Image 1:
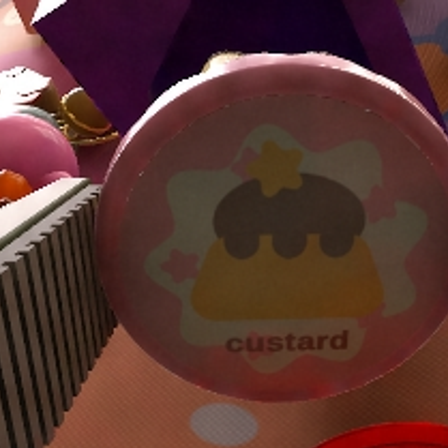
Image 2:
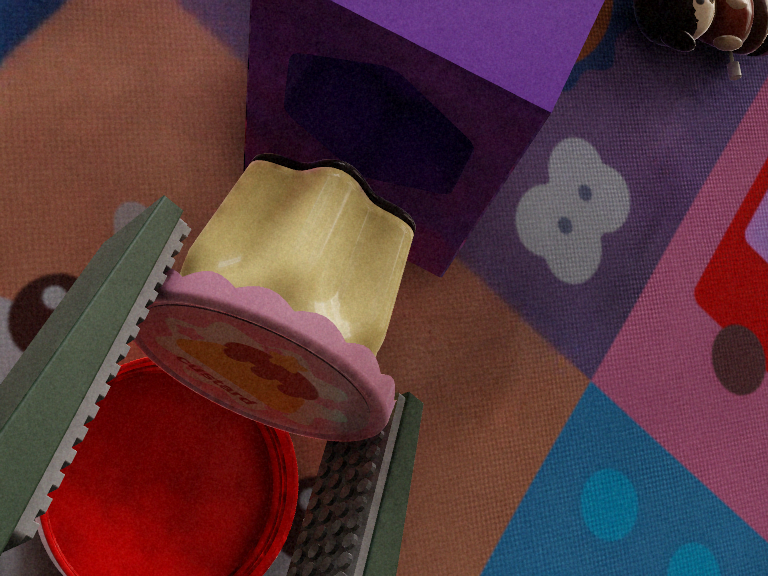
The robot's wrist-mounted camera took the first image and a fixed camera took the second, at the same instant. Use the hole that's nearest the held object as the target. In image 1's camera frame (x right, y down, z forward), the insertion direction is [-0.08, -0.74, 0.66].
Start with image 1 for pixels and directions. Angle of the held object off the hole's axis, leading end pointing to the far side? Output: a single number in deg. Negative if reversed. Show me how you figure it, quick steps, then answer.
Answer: If it were straight, the held object would be seen about 30° from end-on
It's seen about 23° from end-on
Its rear end leans 30 - 23 = 7° to the near side, so its leading end points to the far side
So: 7
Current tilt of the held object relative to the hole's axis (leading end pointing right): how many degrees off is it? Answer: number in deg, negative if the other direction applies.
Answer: -1
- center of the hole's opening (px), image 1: [266, 97]
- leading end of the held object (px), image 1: [272, 151]
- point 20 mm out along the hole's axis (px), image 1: [271, 145]
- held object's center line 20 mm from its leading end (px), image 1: [279, 197]
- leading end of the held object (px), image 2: [330, 208]
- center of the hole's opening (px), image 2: [374, 127]
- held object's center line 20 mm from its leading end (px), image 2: [296, 282]
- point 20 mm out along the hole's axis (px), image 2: [335, 197]
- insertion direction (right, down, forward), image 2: [0.43, -0.83, 0.35]
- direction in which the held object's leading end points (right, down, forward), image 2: [0.34, -0.82, 0.46]
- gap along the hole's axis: 23.3 mm
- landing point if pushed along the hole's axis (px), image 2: [376, 127]
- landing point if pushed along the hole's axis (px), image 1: [266, 94]
